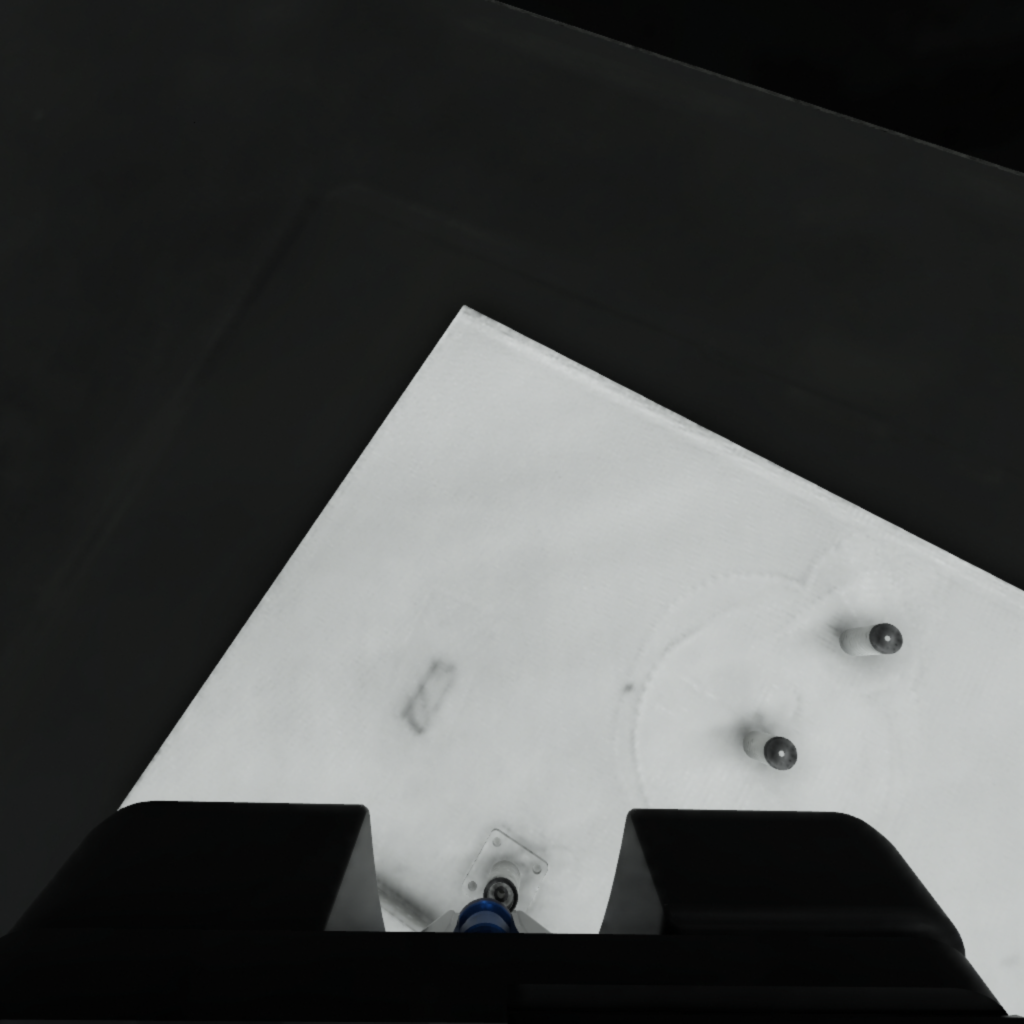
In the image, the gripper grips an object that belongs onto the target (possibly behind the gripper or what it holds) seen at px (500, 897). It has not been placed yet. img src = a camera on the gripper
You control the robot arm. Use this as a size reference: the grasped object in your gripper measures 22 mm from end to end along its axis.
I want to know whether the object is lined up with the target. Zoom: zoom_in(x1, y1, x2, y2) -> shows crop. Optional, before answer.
zoom_in(430, 840, 590, 1000)
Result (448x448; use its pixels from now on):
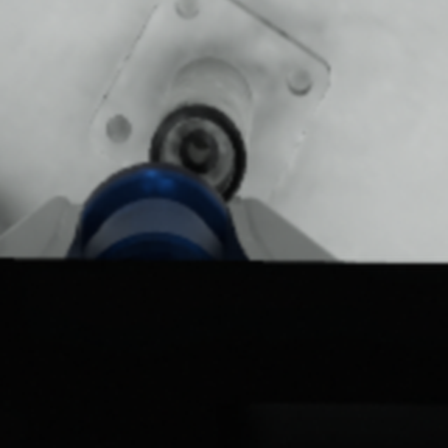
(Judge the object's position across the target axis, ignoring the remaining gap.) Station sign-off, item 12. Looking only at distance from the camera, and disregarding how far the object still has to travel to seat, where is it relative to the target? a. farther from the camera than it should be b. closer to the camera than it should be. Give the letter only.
a
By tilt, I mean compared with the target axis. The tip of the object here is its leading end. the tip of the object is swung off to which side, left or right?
left
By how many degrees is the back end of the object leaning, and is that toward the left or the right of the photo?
5.2°, toward the right.
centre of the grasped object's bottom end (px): (153, 257)
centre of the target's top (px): (197, 160)
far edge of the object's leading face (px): (130, 355)
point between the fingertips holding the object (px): (144, 249)
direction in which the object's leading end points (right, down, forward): [-0.04, 0.26, 0.97]
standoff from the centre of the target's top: 4 mm
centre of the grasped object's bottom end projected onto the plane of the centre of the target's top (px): (157, 240)
